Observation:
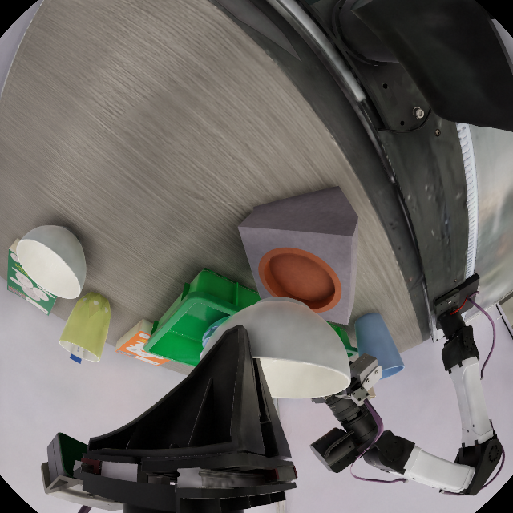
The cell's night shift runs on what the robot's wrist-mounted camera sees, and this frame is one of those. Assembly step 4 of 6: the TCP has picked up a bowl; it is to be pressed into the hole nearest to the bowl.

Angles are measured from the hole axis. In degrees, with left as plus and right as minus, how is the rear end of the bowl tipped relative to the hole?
-18°
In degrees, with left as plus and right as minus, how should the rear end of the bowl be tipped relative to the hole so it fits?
+18°
